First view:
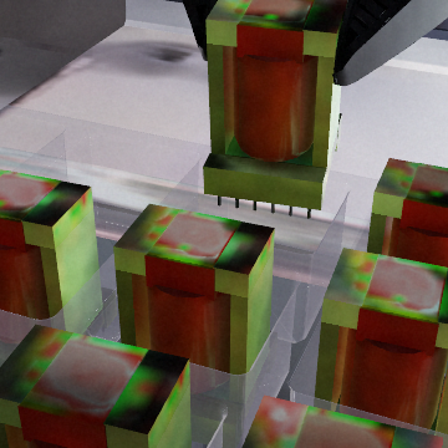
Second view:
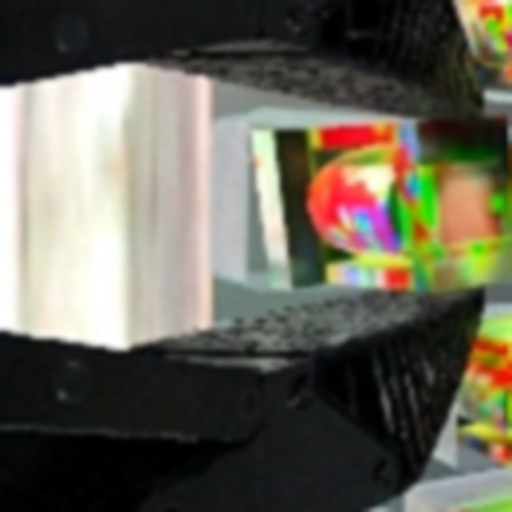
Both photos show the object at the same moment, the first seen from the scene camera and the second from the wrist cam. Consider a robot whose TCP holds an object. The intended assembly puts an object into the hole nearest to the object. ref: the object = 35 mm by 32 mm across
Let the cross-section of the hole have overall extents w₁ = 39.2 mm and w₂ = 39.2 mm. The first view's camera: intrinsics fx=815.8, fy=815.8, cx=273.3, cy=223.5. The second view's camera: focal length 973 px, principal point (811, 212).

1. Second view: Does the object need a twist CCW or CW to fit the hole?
It needs an 8° twist CW.
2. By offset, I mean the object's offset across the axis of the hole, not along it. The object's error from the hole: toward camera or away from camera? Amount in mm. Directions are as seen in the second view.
Toward camera, 4.6 mm.
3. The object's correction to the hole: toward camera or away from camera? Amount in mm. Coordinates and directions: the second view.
Away from camera, 4.6 mm.
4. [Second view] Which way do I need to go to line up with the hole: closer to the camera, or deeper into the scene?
Deeper into the scene.
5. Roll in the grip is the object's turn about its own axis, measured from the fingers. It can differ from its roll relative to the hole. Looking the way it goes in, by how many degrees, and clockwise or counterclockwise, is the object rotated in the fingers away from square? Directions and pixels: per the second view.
It's rotated 7° counterclockwise away from square.
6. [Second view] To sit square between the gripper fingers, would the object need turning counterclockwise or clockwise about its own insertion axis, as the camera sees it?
Clockwise
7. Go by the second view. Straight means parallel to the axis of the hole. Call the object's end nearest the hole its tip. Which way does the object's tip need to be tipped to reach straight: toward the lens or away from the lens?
Away from the lens, by 6°.
